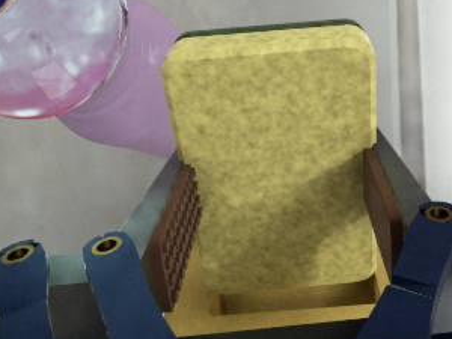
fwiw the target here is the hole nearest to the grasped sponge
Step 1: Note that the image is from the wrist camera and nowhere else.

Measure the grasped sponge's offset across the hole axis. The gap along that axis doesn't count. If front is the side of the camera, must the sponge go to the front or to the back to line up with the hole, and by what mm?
To the front, 2.2 mm.
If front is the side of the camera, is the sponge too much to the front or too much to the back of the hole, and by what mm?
Too much to the back, 2.2 mm.
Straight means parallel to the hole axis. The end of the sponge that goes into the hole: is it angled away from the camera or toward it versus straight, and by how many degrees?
Away from the camera, 12°
